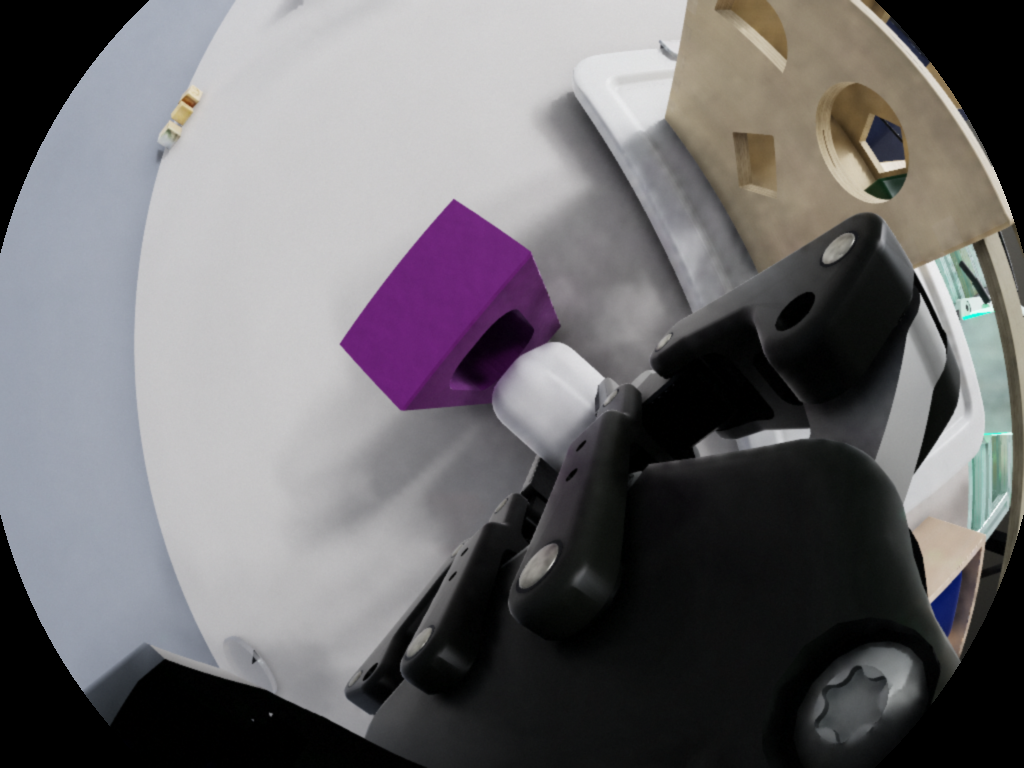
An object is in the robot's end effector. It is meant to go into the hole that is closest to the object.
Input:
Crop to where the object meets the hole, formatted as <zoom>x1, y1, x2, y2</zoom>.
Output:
<zoom>370, 220, 610, 460</zoom>
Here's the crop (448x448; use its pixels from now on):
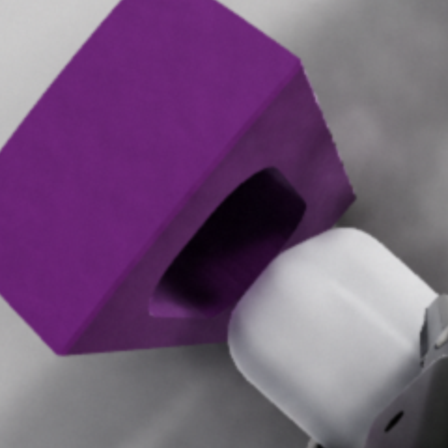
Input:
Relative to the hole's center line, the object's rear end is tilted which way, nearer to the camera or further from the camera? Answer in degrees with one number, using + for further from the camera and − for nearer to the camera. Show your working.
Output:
If it were straight, the object would be seen about 79° from end-on
It's seen about 84° from end-on
Its rear end leans 84 - 79 = 5° further from the camera, so its leading end points nearer to the camera
Answer: 5
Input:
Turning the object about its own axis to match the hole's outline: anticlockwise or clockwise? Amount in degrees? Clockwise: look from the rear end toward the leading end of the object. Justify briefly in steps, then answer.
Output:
Across its leading end, its midline runs from (250, 300) to (307, 232)
Matched to the hole, that would run from (247, 302) to (309, 232)
So it's rolled about 13° anticlockwise
Answer: 13 degrees clockwise
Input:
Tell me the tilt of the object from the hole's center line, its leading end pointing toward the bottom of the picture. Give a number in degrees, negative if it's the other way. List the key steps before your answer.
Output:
Leading end at (278, 267)
30 mm back along its center line: (388, 365)
If it were straight, that would be at (390, 364)
The difference has a component of 1.9 px toward the bottom of the picture
At about 4.98 px/mm, that's 1.9 / 4.98 = 0.4 mm
Its rear end leans asin(0.4 / 30) = 1° that way, so its leading end points toward the top of the picture
Answer: -1
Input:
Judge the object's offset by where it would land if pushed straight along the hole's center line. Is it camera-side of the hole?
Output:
No.
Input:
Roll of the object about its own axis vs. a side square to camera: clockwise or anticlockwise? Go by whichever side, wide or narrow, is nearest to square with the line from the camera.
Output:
anticlockwise
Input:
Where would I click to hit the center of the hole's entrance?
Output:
(238, 253)
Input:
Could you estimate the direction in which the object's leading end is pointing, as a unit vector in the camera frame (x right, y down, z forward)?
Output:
[-0.74, -0.67, 0.08]
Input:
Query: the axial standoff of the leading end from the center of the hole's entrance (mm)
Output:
5.1
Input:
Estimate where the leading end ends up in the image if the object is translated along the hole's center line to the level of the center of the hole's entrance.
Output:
(259, 251)
